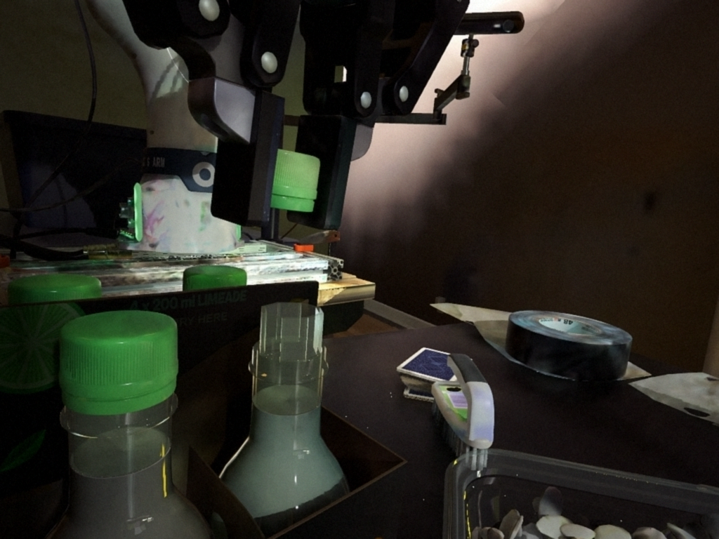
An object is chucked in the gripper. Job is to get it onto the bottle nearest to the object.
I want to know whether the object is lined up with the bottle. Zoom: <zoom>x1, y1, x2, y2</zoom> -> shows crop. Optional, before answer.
<zoom>110, 110, 380, 380</zoom>
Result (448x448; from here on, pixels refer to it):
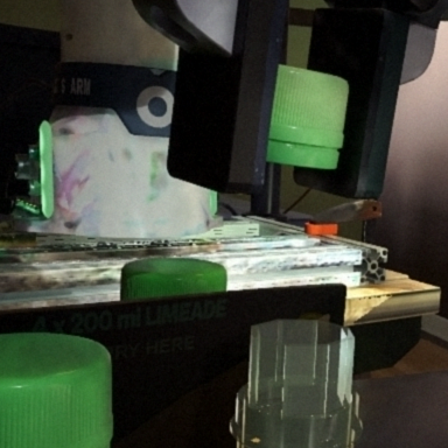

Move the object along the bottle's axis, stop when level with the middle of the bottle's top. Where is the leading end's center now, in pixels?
(267, 316)

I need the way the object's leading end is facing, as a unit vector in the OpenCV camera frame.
[-0.16, 0.97, 0.17]

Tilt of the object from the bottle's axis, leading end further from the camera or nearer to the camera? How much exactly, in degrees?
1° further

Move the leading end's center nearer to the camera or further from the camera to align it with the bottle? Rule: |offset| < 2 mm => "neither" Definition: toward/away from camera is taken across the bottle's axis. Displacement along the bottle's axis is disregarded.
nearer

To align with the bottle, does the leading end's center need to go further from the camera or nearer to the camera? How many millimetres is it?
11.4 mm nearer

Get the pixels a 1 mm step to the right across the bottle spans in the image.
5.2

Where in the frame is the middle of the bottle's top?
(302, 331)

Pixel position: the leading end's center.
(274, 158)

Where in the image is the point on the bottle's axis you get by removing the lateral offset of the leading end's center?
(311, 164)

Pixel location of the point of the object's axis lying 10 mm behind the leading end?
(281, 108)

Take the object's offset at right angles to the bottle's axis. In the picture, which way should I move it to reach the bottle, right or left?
right

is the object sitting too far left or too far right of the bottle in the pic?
too far left
